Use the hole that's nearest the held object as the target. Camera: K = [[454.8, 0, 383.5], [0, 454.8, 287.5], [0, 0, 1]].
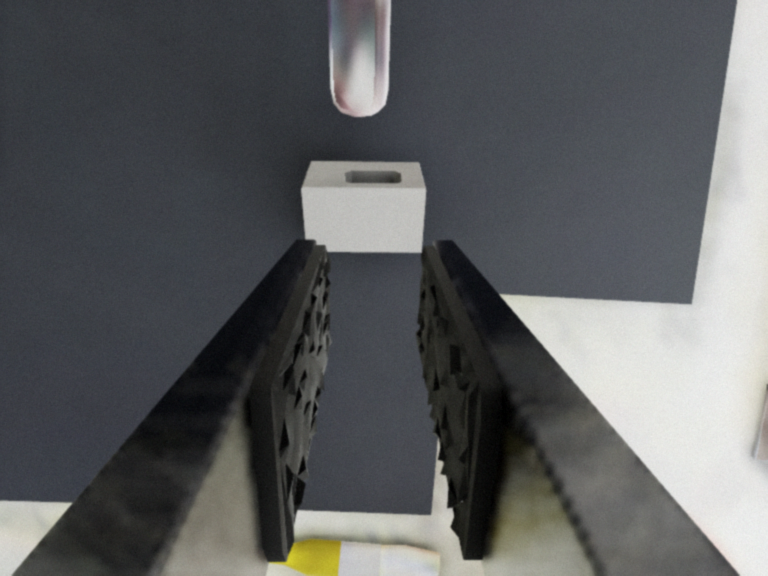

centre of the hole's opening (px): [372, 176]
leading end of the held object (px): [359, 115]
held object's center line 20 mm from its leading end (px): [359, 48]
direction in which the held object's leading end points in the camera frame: [-0.03, 0.84, 0.54]
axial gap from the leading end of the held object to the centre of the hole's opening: 0.0228 m
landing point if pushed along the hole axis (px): [360, 179]
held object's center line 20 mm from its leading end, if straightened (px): [358, 48]

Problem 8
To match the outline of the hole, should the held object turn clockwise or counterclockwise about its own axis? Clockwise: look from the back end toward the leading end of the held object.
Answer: counterclockwise

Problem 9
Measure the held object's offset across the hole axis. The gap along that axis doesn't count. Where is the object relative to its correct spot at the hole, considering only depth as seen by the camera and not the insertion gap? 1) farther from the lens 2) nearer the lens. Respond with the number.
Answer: 2

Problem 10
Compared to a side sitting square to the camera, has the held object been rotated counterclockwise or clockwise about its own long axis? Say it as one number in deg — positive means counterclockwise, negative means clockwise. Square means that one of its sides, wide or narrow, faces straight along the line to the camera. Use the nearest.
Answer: -22

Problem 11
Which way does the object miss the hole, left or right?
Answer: left
